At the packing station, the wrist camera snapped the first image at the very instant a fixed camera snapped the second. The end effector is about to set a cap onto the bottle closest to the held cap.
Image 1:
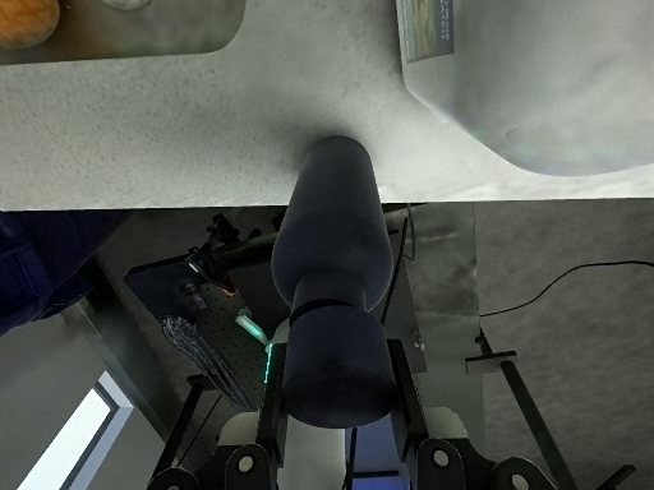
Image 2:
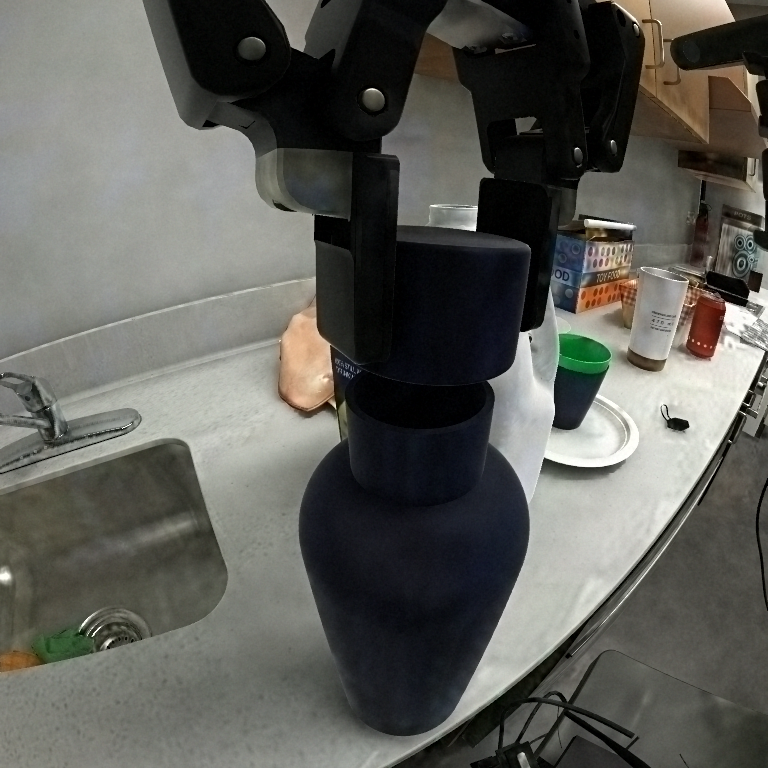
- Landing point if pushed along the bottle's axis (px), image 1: (337, 322)
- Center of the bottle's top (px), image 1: (328, 327)
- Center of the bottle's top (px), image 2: (419, 390)
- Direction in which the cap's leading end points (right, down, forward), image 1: [-0.01, -0.56, 0.83]
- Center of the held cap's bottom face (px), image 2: (427, 347)
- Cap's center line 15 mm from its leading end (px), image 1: (338, 370)
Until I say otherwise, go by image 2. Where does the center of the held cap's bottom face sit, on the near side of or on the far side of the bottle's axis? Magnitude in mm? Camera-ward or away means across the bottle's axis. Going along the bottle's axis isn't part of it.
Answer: 5.1 mm to the far side
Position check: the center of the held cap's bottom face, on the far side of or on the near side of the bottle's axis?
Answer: Far side
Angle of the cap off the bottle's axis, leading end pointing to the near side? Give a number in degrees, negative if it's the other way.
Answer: +2
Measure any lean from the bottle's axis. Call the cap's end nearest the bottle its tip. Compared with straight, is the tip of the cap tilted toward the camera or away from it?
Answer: The tip is tilted 2° toward the camera.
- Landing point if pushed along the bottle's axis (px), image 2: (426, 380)
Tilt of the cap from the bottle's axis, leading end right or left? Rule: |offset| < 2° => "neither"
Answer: Left
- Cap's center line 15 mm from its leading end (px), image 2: (432, 286)
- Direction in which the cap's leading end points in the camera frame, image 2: [-0.03, 0.89, 0.46]
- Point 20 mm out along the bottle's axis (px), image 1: (325, 365)
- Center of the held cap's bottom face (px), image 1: (336, 339)
